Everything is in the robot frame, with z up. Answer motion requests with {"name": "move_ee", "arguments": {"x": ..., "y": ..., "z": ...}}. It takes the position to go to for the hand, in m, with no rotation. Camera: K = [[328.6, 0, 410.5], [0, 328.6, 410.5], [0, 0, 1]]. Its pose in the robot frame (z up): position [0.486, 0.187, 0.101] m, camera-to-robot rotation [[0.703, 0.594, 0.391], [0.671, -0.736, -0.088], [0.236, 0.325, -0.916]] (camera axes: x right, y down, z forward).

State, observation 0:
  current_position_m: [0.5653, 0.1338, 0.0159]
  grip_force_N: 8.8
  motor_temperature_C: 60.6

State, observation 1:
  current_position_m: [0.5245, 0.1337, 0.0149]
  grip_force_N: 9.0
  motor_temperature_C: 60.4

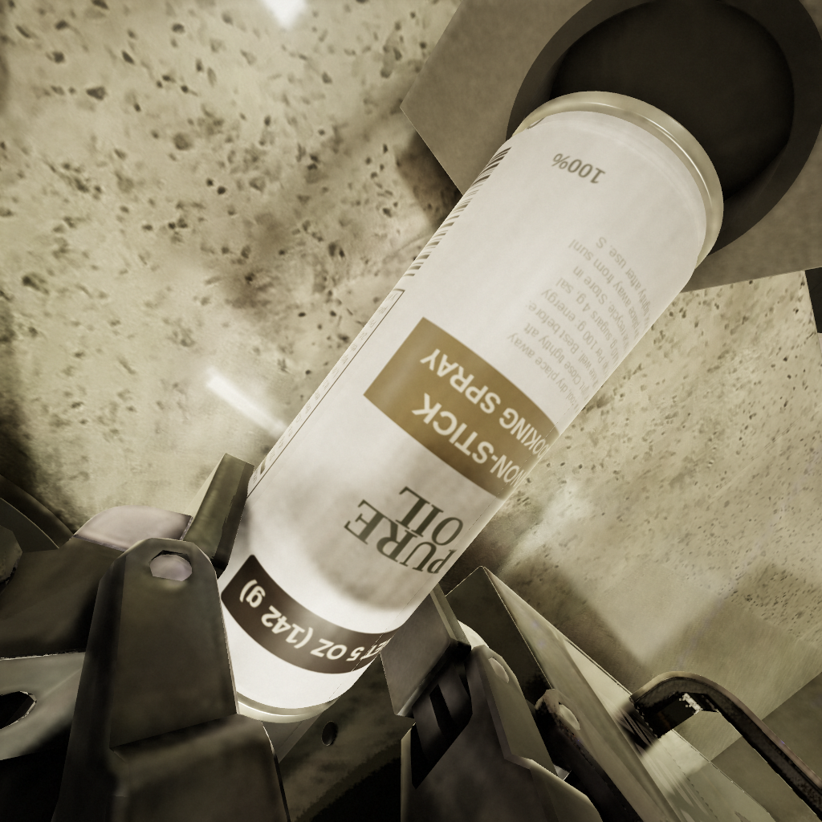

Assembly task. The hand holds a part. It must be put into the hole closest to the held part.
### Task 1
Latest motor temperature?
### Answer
60.4 C

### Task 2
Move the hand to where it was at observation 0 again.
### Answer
{"name": "move_ee", "arguments": {"x": 0.5653, "y": 0.1338, "z": 0.0159}}
